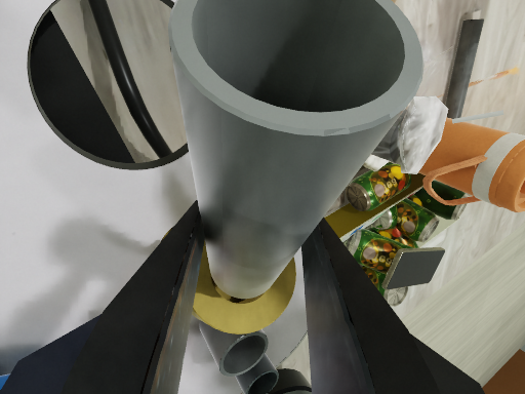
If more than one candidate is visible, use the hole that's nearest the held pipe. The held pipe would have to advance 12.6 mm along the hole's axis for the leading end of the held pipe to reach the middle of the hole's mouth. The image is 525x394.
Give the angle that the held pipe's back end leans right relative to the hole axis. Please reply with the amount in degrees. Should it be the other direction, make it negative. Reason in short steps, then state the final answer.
Leading end at (244, 263)
50 mm back along its center line: (262, 187)
If it were straight, that would be at (316, 228)
The difference has a component of 50.3 px left
At about 5.81 px/mm, that's 50.3 / 5.81 = 8.7 mm
Its back end leans asin(8.7 / 50) = 10° that way, so its leading end points right
Final answer: -10
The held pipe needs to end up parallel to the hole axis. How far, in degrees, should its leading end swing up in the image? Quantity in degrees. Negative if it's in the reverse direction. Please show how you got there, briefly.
Leading end at (244, 263)
50 mm back along its center line: (262, 187)
If it were straight, that would be at (316, 228)
The difference has a component of 38.5 px up in the image
At about 5.94 px/mm, that's 38.5 / 5.94 = 6.5 mm
Its back end leans asin(6.5 / 50) = 7° that way, so its leading end points down in the image
Final answer: +7
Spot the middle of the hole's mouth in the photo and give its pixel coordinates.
(242, 270)
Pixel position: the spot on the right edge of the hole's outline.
(272, 271)
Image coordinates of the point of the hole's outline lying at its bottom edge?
(241, 303)
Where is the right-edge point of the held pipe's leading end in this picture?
(278, 262)
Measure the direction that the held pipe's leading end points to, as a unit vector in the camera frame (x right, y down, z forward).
[-0.11, 0.44, 0.89]
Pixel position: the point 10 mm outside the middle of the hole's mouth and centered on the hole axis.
(249, 267)
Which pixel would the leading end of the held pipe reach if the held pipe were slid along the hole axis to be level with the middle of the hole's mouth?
(236, 267)
